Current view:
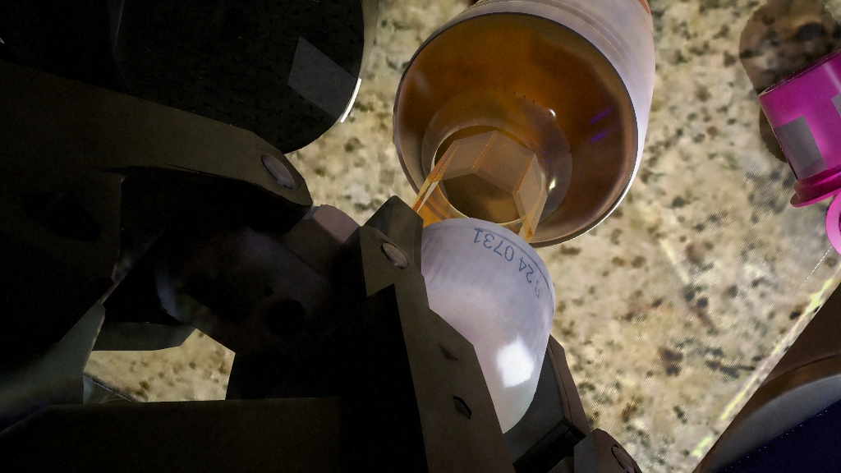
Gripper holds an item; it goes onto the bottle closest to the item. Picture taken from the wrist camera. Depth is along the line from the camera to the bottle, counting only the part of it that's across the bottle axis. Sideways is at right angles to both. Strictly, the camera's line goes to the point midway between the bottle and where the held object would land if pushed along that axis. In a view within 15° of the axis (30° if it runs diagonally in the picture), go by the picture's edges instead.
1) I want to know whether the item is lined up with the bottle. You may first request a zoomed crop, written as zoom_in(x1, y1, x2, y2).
zoom_in(340, 70, 650, 380)
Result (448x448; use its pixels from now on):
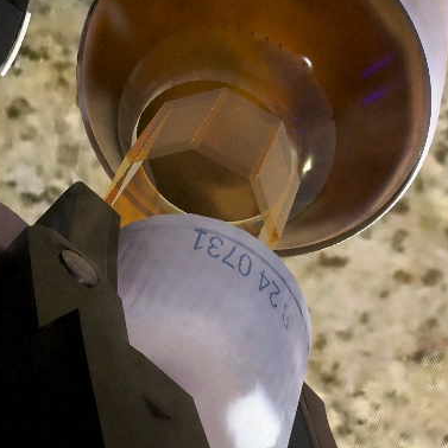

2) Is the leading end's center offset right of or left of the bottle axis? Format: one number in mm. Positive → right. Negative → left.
6.2

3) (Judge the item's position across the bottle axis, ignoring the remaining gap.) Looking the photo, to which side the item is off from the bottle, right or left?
Right

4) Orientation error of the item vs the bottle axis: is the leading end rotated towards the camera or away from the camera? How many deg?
1.1° towards

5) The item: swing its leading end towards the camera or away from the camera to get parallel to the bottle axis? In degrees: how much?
1.1° away

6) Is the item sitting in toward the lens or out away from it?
out

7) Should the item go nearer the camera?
Yes

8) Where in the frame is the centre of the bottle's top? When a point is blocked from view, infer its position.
[186, 225]

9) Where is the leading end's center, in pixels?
[188, 324]

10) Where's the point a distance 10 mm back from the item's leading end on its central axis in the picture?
[170, 366]

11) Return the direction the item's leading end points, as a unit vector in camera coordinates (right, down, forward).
[0.27, -0.43, 0.86]

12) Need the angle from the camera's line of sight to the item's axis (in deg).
32.3

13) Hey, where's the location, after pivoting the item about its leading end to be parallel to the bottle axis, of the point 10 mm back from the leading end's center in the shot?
[170, 365]

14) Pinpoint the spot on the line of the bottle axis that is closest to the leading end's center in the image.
[150, 291]

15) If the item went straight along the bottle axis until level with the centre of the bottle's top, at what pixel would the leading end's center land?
[220, 256]
